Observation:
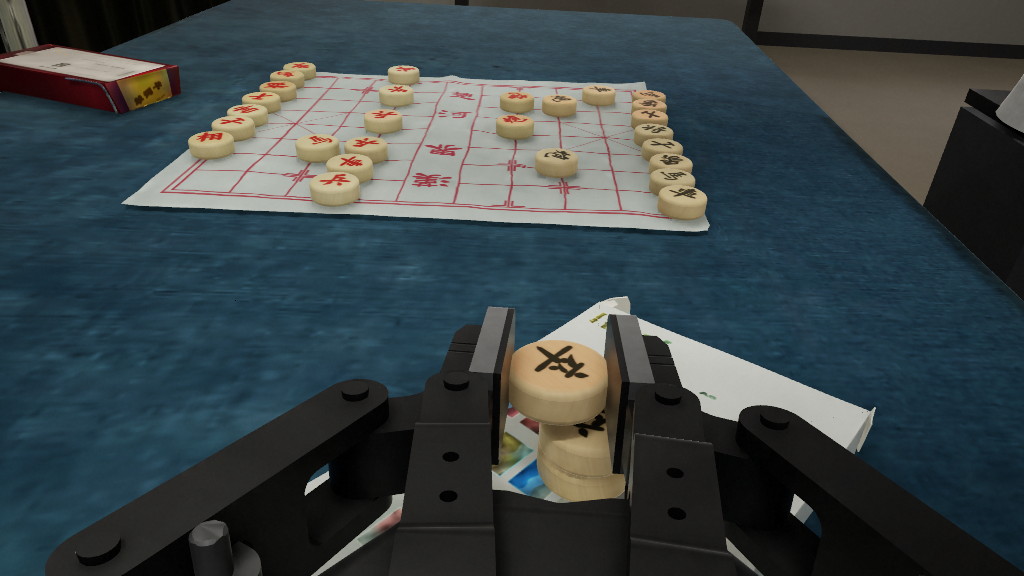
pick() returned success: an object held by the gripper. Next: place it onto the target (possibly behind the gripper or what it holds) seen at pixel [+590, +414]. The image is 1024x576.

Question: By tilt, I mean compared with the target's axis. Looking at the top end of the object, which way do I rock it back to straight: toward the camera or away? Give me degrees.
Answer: Toward the camera, 5°

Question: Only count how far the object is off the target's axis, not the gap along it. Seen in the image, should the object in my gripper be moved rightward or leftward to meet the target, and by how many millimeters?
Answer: Rightward, 9.0 mm
